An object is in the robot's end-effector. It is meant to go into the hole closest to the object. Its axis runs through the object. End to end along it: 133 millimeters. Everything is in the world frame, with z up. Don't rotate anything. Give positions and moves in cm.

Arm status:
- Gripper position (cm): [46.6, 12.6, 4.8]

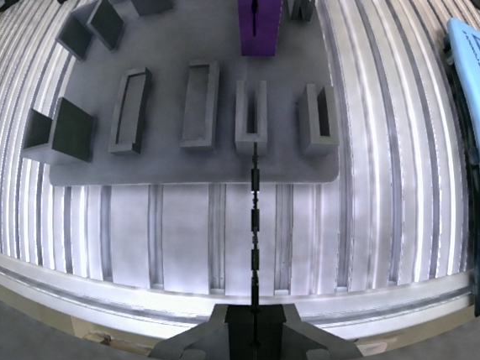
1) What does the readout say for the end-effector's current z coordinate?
4.8 cm

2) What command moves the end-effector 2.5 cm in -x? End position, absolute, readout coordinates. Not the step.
[44.1, 12.6, 4.8]
